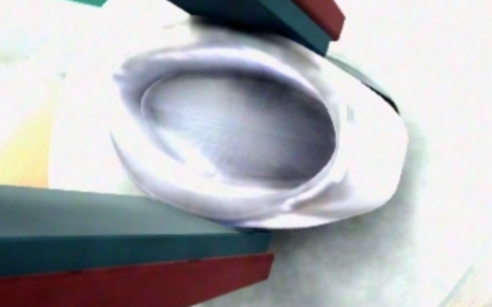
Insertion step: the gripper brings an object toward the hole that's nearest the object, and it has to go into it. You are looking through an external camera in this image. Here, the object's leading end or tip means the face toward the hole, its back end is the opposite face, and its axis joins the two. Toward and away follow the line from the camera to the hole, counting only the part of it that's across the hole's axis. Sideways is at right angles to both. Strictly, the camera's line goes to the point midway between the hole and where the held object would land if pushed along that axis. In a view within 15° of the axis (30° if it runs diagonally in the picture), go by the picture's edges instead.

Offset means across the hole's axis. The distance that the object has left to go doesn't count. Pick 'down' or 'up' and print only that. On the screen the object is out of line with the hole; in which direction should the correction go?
up

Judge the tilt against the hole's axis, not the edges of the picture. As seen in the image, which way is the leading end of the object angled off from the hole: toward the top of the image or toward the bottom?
top

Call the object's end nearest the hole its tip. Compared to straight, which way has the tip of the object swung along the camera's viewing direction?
Toward the camera

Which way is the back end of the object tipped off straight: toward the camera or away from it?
The back end is tipped away from the camera.

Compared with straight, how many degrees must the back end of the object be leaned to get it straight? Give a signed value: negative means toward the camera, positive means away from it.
-4.8°

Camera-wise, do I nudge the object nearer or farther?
farther
